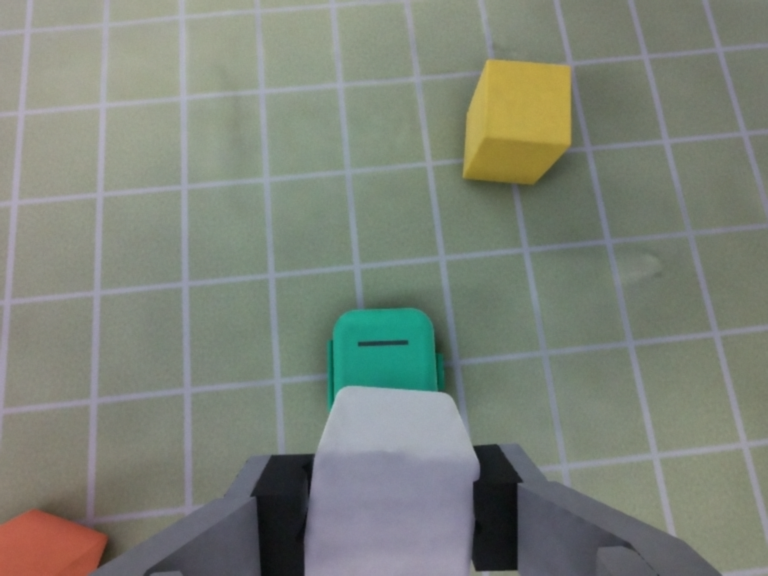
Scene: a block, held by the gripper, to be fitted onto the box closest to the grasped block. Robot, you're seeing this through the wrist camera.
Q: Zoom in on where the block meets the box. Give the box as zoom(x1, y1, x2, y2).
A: zoom(150, 136, 590, 576)
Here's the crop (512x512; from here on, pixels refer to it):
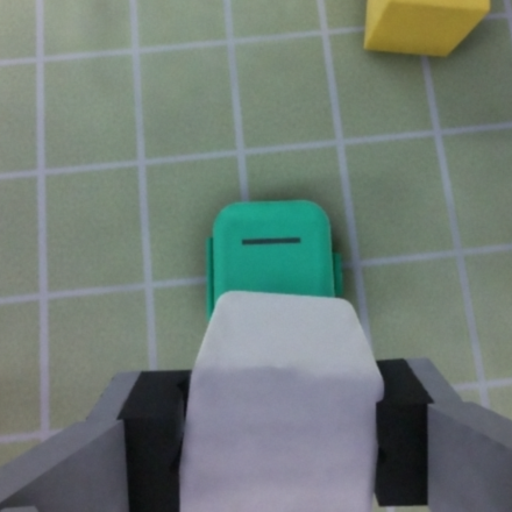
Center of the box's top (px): (273, 280)
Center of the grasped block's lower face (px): (279, 359)
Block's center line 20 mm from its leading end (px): (285, 409)
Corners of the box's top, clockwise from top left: (217, 211), (323, 206), (332, 352), (219, 357)
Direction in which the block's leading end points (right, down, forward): [-0.04, -0.03, 1.00]
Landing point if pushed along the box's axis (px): (277, 331)
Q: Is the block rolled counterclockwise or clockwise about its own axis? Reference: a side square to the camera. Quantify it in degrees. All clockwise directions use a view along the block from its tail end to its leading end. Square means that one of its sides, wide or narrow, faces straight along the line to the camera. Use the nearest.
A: 12° clockwise
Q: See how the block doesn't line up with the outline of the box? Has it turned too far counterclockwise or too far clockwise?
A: clockwise
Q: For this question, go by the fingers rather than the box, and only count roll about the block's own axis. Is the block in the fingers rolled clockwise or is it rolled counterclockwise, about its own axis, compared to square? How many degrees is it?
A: 7° clockwise
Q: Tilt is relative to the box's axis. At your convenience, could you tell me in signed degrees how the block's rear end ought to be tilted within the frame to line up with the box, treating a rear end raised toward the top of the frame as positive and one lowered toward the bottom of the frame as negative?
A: +11°
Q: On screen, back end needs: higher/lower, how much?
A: Higher, 11°
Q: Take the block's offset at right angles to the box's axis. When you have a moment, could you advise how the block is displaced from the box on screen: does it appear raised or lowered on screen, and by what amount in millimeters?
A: Lowered, 16 mm
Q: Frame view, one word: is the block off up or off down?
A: down
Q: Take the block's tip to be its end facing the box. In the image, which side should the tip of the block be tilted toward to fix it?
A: Right
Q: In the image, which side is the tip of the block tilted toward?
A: Left
